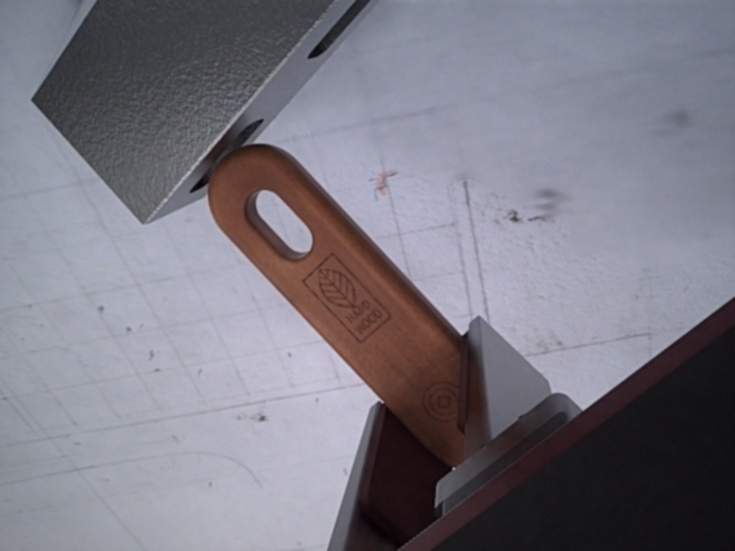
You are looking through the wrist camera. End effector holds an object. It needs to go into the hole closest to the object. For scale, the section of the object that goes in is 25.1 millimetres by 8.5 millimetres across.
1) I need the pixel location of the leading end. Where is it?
(223, 158)

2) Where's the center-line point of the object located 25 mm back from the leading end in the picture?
(296, 235)

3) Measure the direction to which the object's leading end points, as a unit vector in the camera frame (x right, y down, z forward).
[-0.68, -0.73, -0.04]

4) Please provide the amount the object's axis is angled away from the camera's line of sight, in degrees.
80 degrees

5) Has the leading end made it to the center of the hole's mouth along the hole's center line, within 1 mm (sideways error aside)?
yes

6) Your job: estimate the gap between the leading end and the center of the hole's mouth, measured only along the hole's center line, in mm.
0.2 mm

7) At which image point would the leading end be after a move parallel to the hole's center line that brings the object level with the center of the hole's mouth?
(223, 157)

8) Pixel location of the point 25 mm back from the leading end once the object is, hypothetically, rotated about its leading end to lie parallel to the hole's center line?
(294, 236)

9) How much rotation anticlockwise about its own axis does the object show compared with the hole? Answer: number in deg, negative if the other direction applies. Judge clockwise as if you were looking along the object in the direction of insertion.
-10

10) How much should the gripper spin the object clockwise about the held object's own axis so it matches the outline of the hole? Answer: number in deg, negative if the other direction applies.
-10

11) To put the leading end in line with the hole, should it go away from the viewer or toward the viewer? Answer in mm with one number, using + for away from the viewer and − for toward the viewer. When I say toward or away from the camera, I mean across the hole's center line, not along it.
1.5

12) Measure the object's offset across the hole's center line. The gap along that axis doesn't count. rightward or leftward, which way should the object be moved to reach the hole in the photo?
rightward

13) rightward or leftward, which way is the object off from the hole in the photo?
leftward

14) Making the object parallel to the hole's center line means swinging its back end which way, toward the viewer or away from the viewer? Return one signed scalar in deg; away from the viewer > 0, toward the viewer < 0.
-1

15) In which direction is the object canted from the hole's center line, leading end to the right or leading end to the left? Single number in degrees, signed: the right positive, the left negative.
-1

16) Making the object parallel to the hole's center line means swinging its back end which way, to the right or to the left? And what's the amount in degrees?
left, 1 degree
